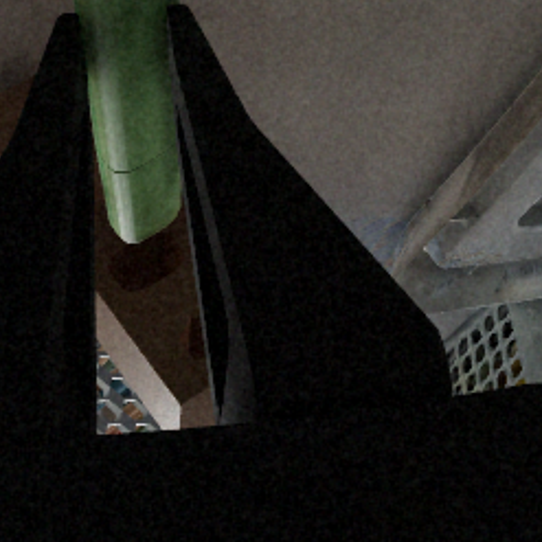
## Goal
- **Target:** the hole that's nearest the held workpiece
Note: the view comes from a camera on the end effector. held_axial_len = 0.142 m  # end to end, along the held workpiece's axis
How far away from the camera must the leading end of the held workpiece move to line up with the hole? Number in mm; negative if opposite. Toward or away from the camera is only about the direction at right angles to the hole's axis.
0

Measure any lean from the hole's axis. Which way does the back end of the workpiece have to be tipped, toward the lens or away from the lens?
Away from the lens

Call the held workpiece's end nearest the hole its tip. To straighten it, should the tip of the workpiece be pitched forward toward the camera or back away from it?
The tip should be pitched forward toward the camera.

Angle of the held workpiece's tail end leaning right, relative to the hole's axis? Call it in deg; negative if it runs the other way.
-1

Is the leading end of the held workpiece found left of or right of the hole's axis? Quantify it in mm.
0 mm

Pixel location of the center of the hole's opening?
[146, 261]

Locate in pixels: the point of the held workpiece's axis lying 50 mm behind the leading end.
[136, 105]

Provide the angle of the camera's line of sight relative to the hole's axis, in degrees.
28°

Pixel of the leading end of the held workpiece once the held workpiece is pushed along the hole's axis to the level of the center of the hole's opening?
[146, 261]

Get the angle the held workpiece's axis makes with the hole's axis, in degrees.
6°
